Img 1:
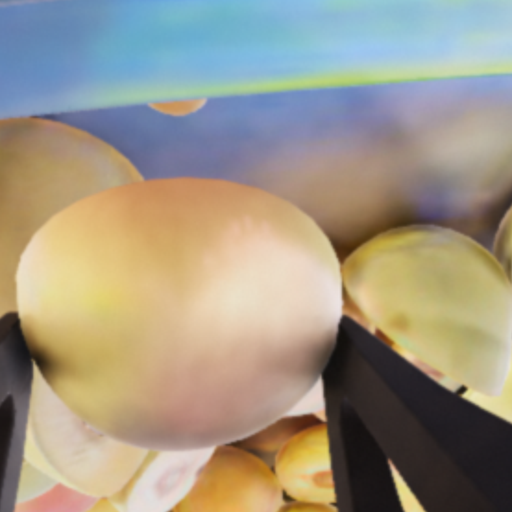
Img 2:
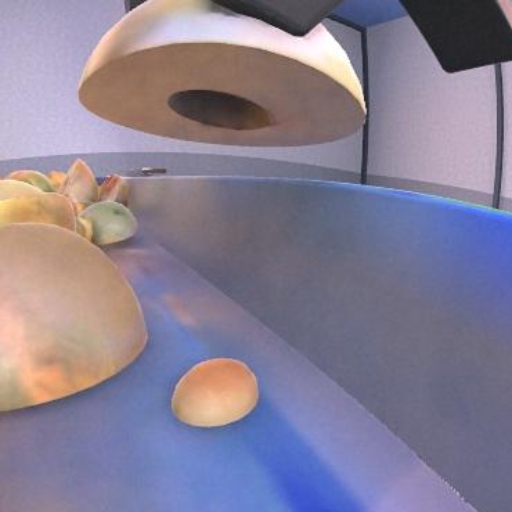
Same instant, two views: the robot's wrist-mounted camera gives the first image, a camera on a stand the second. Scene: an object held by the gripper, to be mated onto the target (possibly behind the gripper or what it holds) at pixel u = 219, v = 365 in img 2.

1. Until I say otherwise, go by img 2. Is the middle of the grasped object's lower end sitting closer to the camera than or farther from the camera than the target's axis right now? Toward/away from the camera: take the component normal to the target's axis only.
farther
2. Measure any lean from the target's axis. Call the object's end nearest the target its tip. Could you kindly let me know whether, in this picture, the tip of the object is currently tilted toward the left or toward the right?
The tip is tilted toward the left.
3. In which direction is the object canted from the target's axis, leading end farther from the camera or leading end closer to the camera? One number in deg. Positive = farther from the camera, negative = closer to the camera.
-9
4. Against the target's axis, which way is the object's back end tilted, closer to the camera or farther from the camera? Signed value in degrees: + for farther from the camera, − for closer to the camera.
9
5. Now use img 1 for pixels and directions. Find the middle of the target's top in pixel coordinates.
[173, 96]
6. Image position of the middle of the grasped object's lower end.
[180, 298]
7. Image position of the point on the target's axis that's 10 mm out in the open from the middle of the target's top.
[179, 126]
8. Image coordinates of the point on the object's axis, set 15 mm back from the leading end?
[181, 371]
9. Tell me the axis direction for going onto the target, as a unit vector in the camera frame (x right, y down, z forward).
[-0.12, -0.72, 0.69]
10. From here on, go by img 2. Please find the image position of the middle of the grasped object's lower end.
[221, 111]
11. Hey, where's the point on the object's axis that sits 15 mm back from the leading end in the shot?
[224, 49]
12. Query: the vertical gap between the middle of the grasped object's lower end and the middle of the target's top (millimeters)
53.3
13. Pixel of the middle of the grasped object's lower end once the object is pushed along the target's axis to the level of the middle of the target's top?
[211, 354]
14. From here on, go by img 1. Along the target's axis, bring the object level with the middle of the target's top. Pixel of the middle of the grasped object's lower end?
[150, 97]
